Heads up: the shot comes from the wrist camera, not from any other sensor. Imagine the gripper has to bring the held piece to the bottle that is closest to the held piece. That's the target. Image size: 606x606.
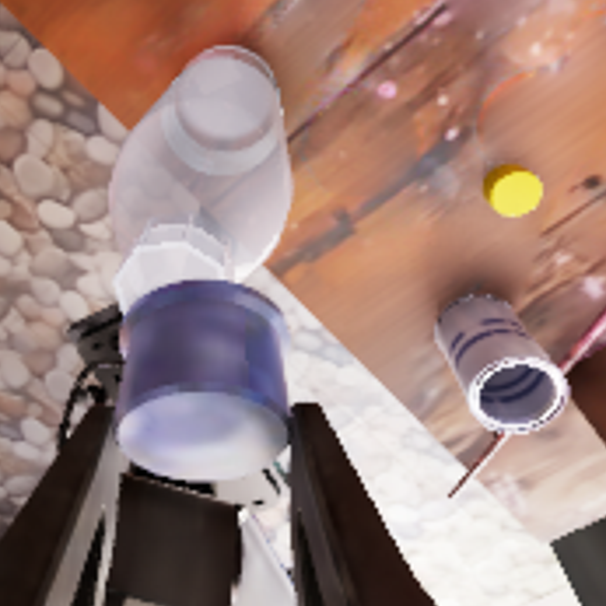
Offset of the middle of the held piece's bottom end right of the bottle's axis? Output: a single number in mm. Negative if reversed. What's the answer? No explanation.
8.7
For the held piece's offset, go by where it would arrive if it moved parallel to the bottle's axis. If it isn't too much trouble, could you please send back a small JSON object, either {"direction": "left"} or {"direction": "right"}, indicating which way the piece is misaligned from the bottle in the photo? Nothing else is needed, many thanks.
{"direction": "right"}
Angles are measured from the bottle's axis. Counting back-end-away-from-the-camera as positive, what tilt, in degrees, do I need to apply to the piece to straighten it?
-14.8 degrees
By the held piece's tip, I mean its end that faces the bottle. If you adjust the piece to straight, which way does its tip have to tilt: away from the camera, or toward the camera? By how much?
Away from the camera, 14.8 degrees
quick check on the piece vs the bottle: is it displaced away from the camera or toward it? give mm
toward the camera, 3.1 mm
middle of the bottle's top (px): (172, 293)
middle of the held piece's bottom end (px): (205, 336)
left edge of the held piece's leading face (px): (121, 327)
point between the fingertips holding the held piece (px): (204, 423)
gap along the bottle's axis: 16.3 mm
